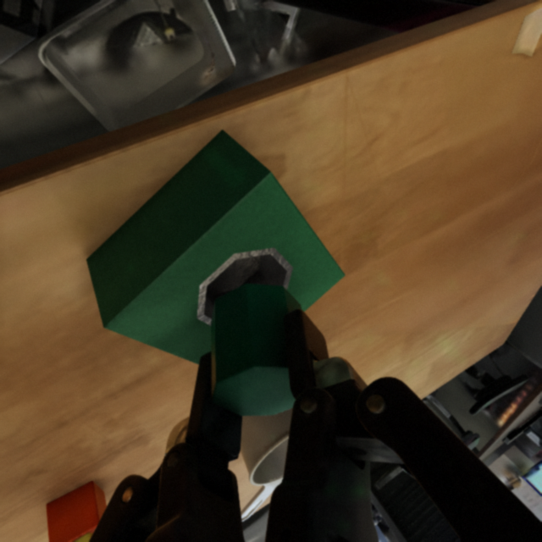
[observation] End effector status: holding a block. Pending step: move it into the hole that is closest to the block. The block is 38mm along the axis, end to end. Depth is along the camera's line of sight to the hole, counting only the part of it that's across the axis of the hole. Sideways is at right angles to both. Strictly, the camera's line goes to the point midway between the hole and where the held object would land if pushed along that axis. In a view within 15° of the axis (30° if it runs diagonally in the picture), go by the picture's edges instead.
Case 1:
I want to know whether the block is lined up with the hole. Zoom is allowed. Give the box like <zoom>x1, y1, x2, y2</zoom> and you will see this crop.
<zoom>140, 250, 350, 460</zoom>
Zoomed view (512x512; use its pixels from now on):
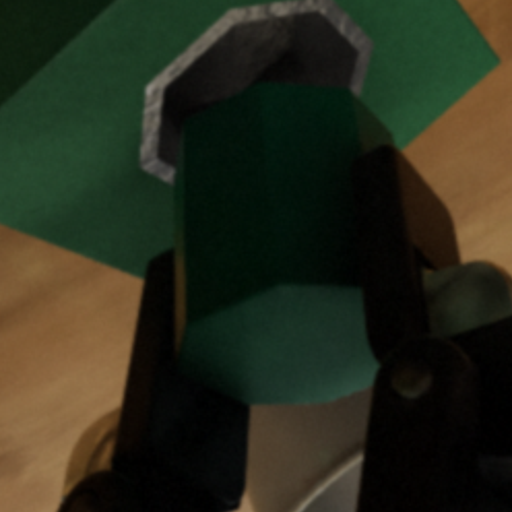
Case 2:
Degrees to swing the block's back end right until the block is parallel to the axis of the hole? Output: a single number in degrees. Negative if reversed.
21
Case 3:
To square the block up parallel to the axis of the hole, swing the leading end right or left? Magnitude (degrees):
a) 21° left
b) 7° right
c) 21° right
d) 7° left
a
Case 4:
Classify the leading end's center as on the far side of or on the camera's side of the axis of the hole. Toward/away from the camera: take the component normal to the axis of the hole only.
far side
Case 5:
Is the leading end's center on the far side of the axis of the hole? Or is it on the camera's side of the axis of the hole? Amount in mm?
4 mm to the far side
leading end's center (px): (282, 153)
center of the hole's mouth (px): (260, 103)
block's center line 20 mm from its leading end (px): (292, 249)
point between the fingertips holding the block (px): (297, 227)
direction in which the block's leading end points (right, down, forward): [-0.12, -0.70, 0.70]
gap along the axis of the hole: 9 mm
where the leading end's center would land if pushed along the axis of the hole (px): (260, 121)
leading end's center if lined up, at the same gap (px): (282, 135)
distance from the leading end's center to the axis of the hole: 5 mm
